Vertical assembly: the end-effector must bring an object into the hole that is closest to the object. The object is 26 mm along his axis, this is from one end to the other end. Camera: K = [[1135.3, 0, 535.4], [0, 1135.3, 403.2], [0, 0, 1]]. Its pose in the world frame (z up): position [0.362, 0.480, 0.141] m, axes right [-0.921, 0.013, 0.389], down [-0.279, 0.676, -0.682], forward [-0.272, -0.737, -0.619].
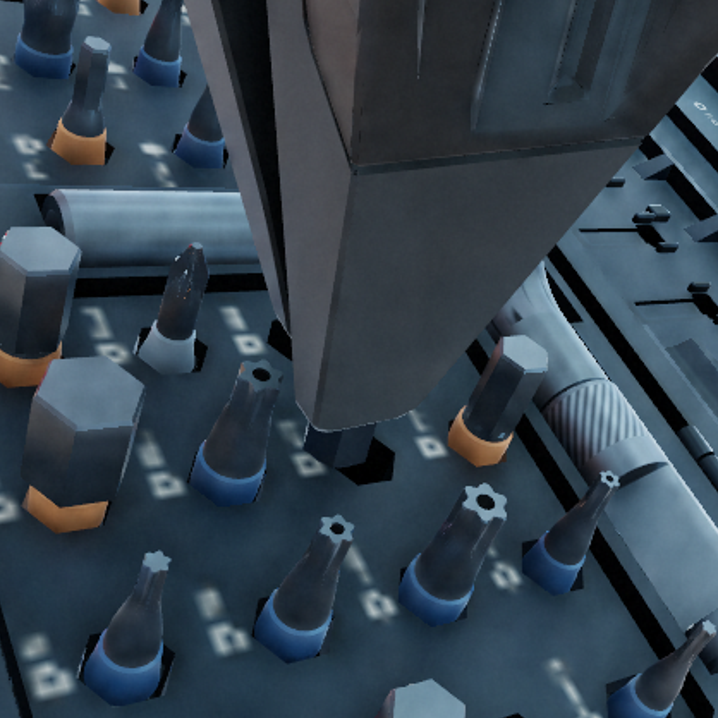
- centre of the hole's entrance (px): [362, 458]
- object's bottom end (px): [334, 448]
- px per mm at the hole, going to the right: 9.4
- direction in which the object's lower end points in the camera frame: [-0.31, 0.74, 0.59]
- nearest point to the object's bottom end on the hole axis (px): [370, 440]
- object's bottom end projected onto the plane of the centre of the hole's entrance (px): [326, 466]

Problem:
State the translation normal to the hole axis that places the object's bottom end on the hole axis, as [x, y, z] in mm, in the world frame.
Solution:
[-3.6, -2.5, 0.0]

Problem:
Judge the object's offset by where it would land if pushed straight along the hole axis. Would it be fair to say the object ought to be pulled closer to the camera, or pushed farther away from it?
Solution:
pushed

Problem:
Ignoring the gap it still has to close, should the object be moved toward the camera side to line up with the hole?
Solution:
No

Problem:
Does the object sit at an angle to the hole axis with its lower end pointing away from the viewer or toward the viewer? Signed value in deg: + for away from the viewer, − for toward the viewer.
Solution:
-3

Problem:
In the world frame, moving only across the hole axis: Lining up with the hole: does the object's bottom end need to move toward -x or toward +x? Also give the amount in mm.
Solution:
-x, 3.6 mm

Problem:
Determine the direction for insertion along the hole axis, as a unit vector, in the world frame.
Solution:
[0.00, 0.00, -1.00]
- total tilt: 6 degrees
